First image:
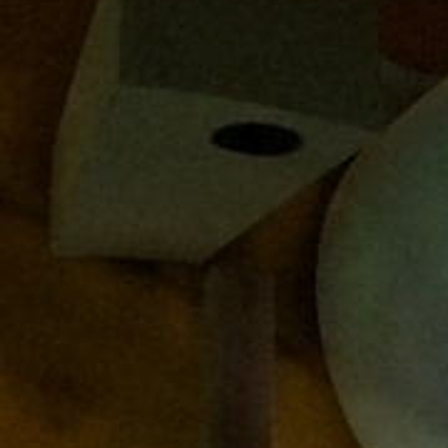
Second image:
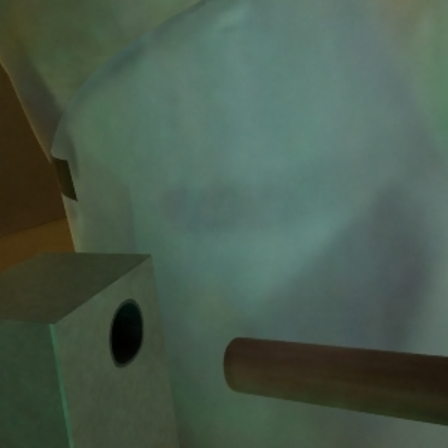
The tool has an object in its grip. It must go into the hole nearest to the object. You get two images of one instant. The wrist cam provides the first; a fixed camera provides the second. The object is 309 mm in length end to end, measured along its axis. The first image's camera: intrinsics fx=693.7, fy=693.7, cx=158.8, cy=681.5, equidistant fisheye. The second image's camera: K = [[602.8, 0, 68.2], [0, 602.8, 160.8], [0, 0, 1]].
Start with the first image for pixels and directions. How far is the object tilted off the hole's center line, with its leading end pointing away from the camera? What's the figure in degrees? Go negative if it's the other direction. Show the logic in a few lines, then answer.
If it were straight, the object would be seen about 74° from end-on
It's seen about 74° from end-on
Its tail end leans 74 - 74 = 0°
Final answer: 0

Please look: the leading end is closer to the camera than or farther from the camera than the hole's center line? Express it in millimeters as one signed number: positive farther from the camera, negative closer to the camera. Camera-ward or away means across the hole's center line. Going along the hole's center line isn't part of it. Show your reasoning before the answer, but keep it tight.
The first image: leading end at (239, 264), hole at (256, 140)
The second image: leading end at (227, 364), hole at (127, 334)
Let g be the gap along the axis, d the offset away from the first image's camera, and s the offset to the right in the first image
s ≈ -3.0 mm
In the first image it looks 22.4 mm out along the axis: 0.9 g + 0.44 d + 0.01 s = 22.4
In the second image it looks 3.8 mm across the axis (down is positive): 0.68 d - 0.73 s = 3.8
Solving: g = 23.8 mm, d = 2.4 mm
Final answer: 2.4

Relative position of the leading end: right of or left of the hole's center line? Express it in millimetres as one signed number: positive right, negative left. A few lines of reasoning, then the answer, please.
Leading end at (239, 264), hole at (256, 140)
Gap along the axis ≈ 23.8 mm
Pushed straight in, it lands at (239, 145)
Its miss has a component of 17.2 px left
Scale that way ≈ 5.78 px/mm
Offset = 17.2 / 5.78 = 3.0 mm
Final answer: -3.0
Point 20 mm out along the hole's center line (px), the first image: (257, 241)
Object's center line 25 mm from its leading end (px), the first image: (239, 403)
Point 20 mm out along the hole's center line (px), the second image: (210, 342)
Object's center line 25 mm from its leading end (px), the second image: (361, 378)
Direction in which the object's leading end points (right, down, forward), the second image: [-0.83, 0.08, 0.55]
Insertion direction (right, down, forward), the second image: [-0.83, 0.07, 0.56]
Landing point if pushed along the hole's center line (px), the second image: (125, 351)
